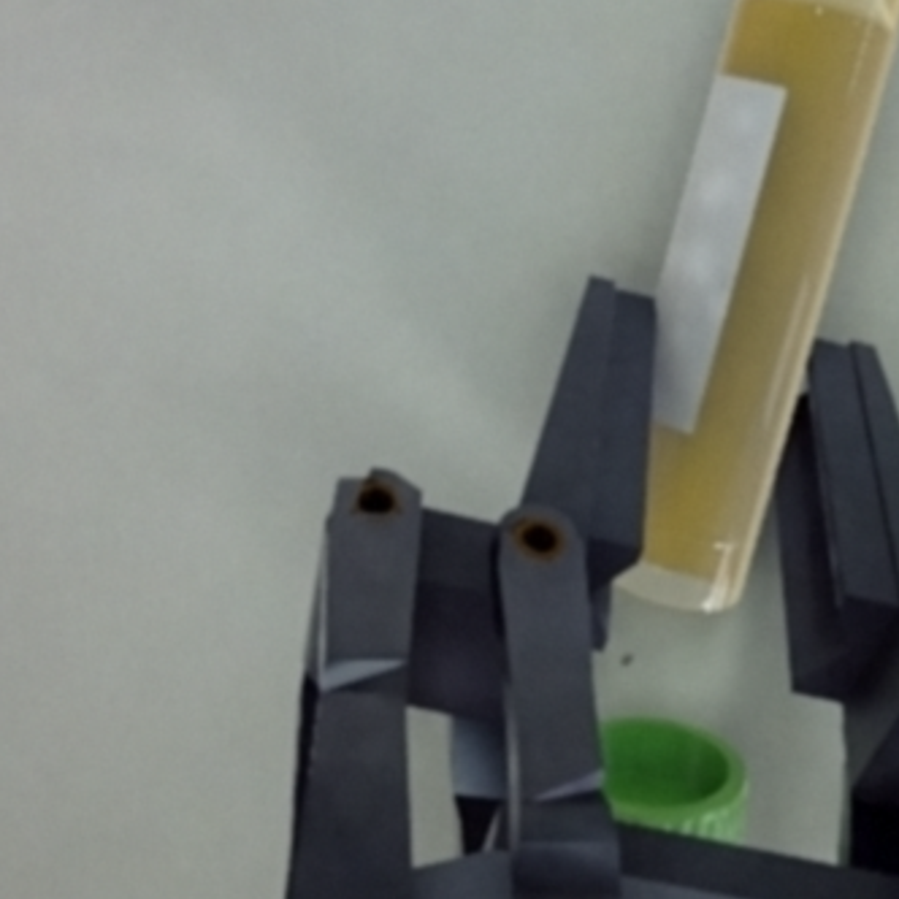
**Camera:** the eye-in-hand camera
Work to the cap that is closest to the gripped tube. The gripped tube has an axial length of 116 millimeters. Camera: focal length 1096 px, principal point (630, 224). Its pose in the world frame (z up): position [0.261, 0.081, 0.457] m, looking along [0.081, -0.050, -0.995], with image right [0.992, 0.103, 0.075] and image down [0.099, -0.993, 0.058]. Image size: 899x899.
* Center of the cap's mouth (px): (650, 763)
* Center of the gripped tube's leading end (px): (663, 573)
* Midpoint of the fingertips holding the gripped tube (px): (715, 367)
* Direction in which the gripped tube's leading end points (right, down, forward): [-0.25, 0.96, 0.10]
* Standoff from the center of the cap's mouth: 34.7 mm
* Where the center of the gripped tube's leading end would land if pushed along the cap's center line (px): (650, 768)

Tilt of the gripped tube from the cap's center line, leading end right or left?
Left

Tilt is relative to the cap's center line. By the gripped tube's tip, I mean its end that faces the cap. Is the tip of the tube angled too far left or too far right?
Too far left

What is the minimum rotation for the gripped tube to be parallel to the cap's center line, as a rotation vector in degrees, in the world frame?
[-5, 0, 11]

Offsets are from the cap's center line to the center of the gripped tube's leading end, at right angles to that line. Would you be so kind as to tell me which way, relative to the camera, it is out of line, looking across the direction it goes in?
Toward the camera

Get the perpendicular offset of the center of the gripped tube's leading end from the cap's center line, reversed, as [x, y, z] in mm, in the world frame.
[0.1, 0.0, -1.9]

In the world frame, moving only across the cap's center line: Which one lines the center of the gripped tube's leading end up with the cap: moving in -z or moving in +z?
-z

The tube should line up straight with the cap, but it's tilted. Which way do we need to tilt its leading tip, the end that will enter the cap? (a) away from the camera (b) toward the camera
b

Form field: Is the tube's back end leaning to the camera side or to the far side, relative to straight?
The back end leans 3° to the camera side.
